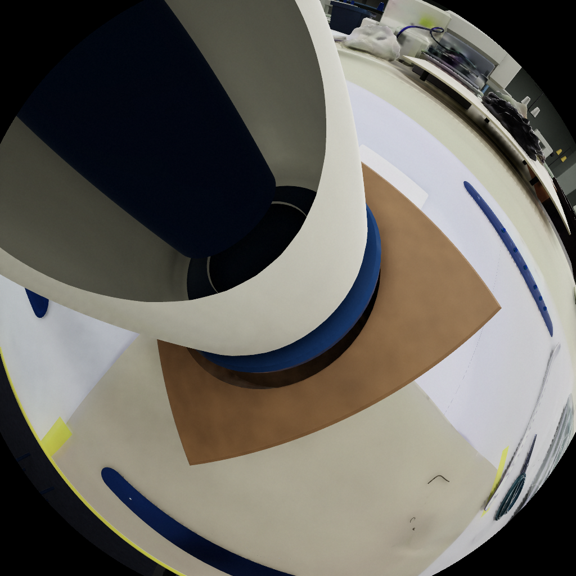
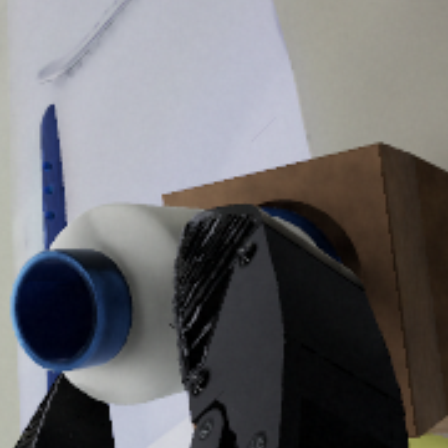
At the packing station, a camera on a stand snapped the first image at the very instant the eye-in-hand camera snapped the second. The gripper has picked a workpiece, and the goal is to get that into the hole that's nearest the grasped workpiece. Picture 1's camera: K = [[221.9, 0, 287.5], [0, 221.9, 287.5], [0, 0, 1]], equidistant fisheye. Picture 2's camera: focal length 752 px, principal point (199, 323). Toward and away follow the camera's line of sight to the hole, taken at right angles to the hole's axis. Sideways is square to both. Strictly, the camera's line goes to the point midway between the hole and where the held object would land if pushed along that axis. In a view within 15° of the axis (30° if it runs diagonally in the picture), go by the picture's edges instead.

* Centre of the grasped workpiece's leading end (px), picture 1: (263, 255)
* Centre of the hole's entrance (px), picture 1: (259, 267)
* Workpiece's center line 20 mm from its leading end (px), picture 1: (219, 204)
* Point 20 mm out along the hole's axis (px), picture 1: (215, 223)
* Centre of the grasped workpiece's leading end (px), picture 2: (269, 290)
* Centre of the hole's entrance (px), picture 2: (280, 287)
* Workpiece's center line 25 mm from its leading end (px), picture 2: (235, 293)
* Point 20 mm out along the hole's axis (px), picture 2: (254, 289)
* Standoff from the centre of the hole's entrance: 2.7 mm
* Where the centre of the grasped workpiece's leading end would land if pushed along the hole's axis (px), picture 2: (273, 289)
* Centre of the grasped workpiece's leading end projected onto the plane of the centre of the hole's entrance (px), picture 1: (267, 260)

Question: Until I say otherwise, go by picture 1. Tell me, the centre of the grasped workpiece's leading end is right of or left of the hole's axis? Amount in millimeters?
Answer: Right, 2.9 mm

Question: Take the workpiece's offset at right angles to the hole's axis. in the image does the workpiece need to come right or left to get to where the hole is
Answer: left
